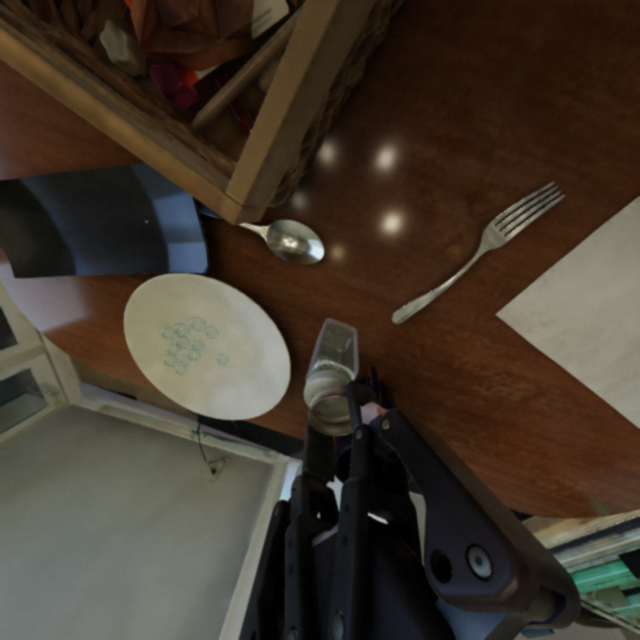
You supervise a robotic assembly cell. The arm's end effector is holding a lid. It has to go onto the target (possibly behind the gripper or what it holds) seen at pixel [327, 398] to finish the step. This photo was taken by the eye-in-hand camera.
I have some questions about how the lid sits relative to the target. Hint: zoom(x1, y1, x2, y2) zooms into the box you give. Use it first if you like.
zoom(270, 350, 400, 480)
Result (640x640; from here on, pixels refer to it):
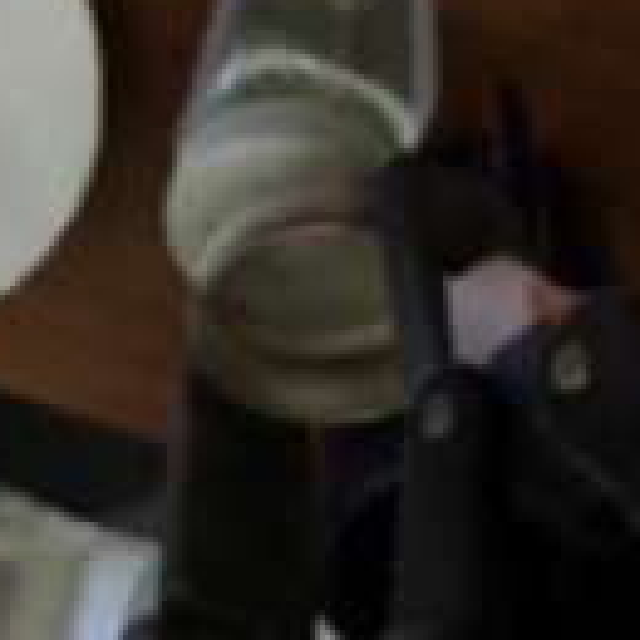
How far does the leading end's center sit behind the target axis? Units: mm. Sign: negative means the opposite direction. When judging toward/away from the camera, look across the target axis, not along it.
-2
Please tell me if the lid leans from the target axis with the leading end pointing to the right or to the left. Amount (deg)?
Left, 10 degrees
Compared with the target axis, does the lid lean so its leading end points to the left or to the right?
Left
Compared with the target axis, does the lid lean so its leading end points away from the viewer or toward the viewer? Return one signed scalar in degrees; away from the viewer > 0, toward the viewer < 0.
-2
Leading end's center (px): [328, 268]
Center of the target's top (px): [285, 239]
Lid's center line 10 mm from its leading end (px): [335, 324]
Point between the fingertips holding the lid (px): [337, 278]
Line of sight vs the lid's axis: 50 degrees
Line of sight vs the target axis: 46 degrees
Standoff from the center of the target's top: 6 mm
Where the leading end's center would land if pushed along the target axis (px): [331, 238]
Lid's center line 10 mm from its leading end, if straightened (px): [324, 321]
